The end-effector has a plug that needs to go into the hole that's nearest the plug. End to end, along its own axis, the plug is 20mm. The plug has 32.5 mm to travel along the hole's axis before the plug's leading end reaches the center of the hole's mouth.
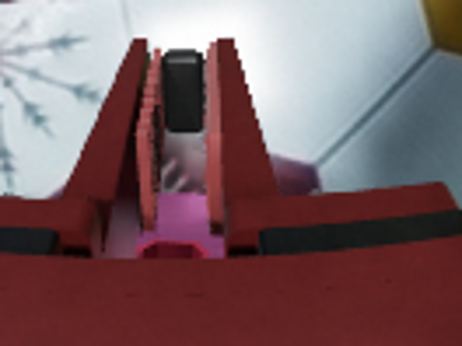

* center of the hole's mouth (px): (171, 255)
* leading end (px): (185, 131)
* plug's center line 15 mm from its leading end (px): (183, 70)
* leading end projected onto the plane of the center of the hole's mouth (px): (190, 246)
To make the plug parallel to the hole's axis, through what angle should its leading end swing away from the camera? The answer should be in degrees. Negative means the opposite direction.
-1
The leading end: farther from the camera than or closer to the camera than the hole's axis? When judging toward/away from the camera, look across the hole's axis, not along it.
farther
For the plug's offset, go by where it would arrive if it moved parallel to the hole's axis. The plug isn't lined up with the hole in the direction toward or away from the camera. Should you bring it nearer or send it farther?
Nearer
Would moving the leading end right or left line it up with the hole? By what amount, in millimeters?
left, 5 mm
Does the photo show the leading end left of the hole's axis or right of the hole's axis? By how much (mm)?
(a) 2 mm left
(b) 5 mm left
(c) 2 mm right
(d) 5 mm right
d
